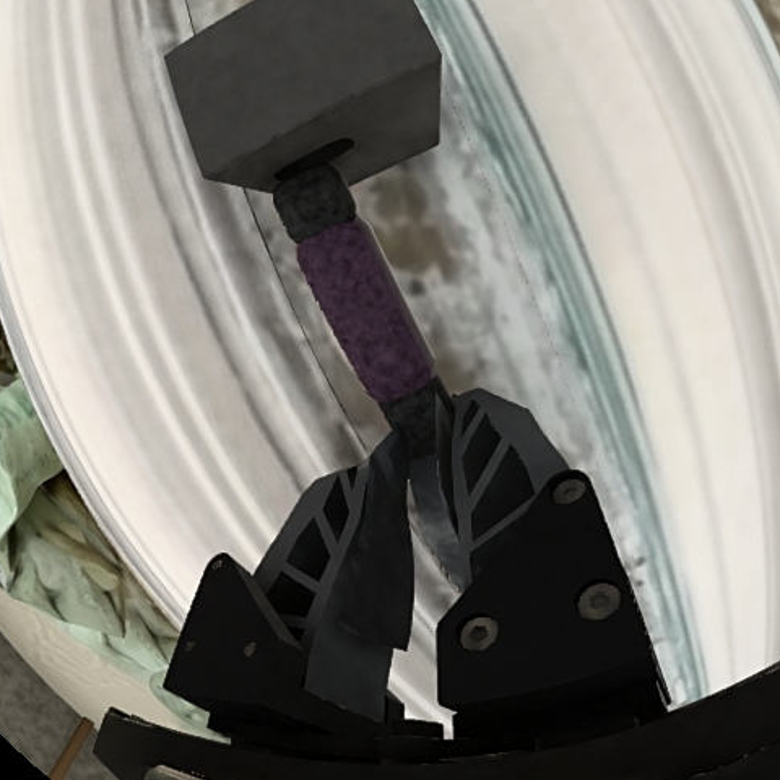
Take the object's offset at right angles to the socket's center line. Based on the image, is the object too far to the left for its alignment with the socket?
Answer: Yes
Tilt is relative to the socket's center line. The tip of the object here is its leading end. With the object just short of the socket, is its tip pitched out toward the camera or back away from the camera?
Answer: Out toward the camera
